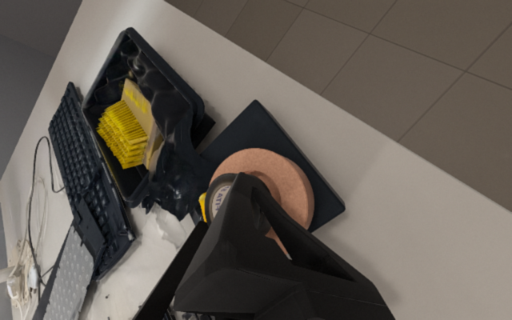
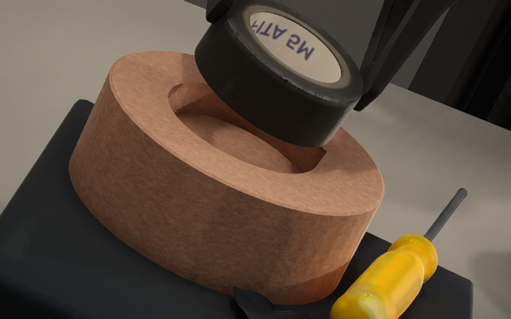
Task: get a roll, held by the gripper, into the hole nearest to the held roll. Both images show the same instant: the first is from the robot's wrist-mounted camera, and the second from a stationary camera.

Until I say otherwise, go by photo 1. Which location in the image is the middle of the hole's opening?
(250, 203)
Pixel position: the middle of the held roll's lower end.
(244, 208)
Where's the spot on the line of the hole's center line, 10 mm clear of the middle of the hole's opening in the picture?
(244, 204)
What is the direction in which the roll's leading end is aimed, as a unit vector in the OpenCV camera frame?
[0.56, 0.06, 0.83]
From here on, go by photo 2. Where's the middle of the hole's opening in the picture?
(249, 128)
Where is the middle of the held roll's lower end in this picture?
(269, 93)
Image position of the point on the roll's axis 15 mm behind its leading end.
(296, 55)
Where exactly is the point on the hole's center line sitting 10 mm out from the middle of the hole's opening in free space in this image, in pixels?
(263, 100)
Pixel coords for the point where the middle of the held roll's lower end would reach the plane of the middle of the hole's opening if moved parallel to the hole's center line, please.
(253, 126)
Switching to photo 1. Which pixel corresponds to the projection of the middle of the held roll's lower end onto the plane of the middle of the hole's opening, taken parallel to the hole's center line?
(251, 206)
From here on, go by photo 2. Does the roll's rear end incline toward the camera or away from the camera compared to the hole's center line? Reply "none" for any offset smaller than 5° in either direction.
none
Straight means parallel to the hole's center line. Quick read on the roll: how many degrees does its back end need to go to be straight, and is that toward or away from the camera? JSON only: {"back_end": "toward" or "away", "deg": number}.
{"back_end": "away", "deg": 3}
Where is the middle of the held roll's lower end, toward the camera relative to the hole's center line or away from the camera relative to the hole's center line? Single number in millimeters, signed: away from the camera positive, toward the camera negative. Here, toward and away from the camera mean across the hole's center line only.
+2.8
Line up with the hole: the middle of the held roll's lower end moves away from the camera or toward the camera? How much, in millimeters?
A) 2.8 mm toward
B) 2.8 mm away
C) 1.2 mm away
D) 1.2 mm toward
A
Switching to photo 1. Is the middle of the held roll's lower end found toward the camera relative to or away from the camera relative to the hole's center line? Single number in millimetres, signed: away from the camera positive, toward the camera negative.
-0.2
